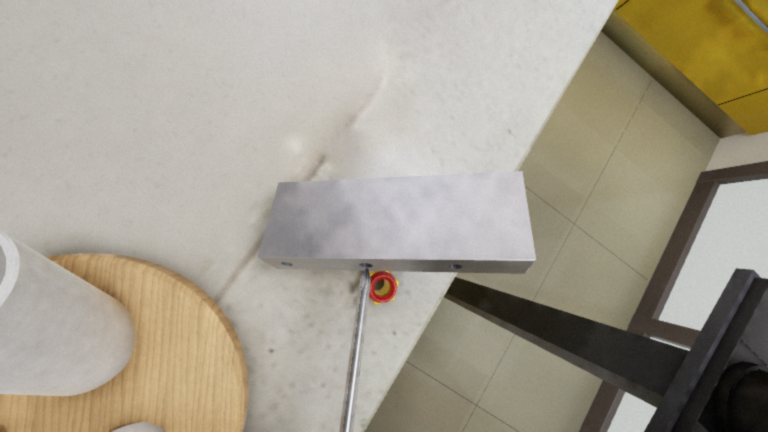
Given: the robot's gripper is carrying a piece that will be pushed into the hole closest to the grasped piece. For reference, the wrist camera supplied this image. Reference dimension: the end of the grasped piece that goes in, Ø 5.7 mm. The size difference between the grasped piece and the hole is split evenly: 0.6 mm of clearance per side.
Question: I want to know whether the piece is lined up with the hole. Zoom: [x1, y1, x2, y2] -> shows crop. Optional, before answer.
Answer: [330, 240, 430, 340]
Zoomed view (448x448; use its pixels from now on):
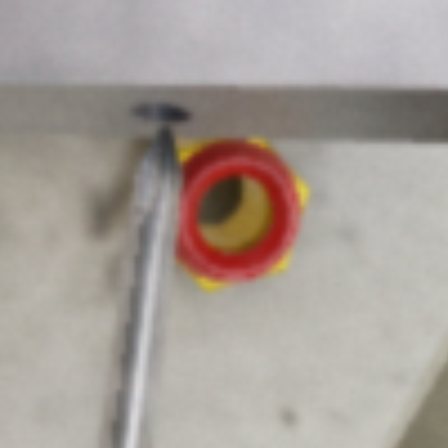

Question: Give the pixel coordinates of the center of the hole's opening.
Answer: (161, 113)

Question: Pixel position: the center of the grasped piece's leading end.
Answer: (166, 127)

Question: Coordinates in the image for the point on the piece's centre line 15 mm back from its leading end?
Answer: (149, 257)

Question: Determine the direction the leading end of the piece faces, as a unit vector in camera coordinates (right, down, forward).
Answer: [0.10, -0.90, 0.43]

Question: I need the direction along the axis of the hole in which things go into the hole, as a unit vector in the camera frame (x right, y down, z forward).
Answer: [0.08, -0.89, 0.45]

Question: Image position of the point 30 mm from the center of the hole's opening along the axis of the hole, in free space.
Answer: (130, 391)

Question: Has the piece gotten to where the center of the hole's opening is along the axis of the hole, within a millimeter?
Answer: Yes

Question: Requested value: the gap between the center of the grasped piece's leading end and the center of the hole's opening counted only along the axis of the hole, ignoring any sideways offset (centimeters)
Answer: 0.04

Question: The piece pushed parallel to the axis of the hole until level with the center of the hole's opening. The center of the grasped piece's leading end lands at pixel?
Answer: (166, 123)

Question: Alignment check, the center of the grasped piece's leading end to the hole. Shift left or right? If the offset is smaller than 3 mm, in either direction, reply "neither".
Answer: neither

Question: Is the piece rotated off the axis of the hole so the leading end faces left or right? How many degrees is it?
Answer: 1° right

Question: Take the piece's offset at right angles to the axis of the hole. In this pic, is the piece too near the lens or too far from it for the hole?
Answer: Too far

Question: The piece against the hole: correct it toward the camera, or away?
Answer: toward the camera
